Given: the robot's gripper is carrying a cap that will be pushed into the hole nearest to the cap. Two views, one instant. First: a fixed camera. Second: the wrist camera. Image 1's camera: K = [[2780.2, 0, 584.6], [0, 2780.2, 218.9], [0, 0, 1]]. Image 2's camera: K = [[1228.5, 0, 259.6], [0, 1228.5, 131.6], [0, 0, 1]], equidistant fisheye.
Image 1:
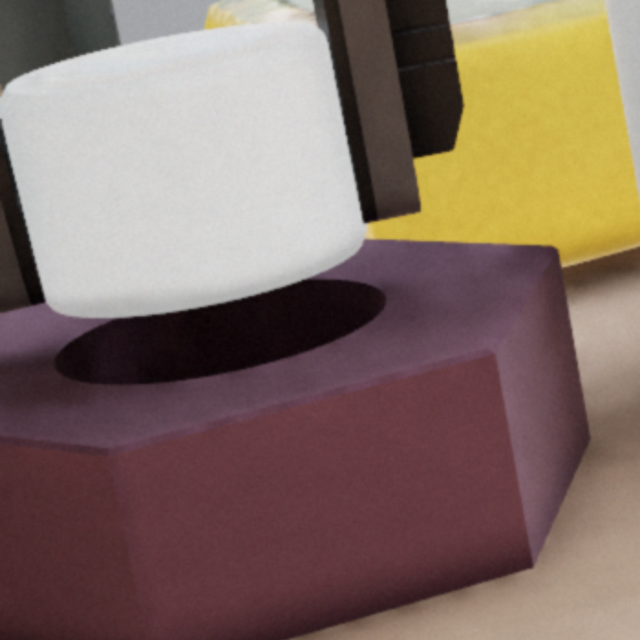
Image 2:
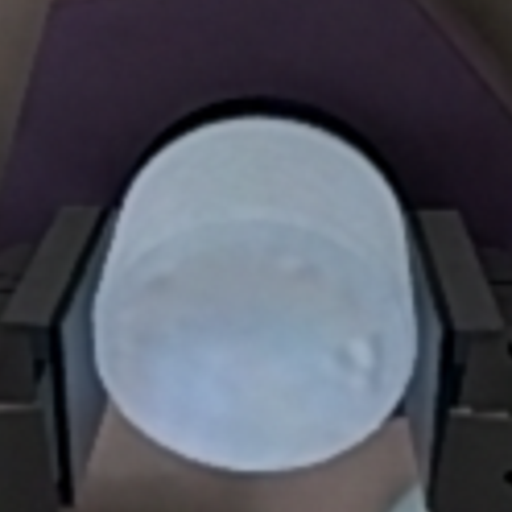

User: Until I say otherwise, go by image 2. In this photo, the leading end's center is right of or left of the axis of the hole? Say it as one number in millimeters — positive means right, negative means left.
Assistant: 0.1
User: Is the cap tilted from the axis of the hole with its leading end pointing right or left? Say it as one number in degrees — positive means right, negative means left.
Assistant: -0.4
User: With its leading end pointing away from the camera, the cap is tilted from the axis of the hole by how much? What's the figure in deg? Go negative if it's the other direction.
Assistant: -1.0
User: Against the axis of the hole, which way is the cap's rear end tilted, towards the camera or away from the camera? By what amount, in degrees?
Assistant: away, 1.0°
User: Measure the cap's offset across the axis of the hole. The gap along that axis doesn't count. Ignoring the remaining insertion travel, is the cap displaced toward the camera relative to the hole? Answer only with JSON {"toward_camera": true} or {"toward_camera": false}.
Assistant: {"toward_camera": true}
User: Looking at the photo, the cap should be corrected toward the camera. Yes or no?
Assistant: No
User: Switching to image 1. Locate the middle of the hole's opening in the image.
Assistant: (220, 329)
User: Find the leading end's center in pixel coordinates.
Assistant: (206, 270)
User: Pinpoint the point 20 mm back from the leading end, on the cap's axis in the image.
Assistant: (171, 99)
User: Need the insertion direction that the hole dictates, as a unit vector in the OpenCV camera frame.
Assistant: [0.16, 0.96, 0.23]
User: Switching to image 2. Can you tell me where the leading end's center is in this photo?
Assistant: (261, 243)
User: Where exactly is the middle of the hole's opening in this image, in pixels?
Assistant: (262, 227)
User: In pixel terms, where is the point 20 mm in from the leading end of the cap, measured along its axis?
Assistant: (254, 331)
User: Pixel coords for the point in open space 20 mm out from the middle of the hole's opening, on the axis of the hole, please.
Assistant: (254, 305)
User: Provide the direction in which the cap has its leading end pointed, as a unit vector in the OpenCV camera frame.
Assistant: [0.05, -0.43, 0.90]
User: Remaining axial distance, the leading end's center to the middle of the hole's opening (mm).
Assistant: 7.4 mm
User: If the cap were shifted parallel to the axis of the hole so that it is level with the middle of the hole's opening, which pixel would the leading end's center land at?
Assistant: (264, 216)
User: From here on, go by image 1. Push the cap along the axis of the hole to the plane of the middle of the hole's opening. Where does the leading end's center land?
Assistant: (219, 333)
